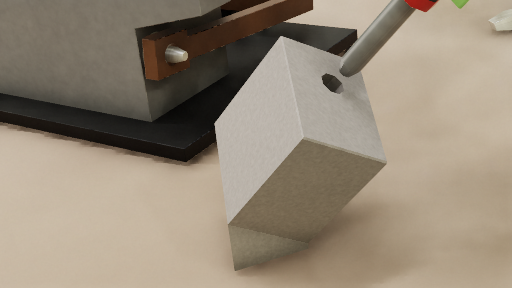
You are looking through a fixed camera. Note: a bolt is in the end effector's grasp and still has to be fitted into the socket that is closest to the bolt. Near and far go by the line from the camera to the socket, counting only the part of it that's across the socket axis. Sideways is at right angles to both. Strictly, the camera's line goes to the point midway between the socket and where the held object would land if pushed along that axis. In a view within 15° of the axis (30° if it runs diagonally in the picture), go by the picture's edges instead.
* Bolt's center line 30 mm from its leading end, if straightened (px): (393, 14)
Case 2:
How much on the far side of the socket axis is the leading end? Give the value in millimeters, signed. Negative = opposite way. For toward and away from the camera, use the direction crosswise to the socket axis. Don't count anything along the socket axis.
2.2
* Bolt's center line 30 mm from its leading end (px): (393, 16)
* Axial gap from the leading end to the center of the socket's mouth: 5.4 mm
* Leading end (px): (344, 72)
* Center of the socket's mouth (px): (332, 83)
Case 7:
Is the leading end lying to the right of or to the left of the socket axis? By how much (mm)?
Right, 0.6 mm
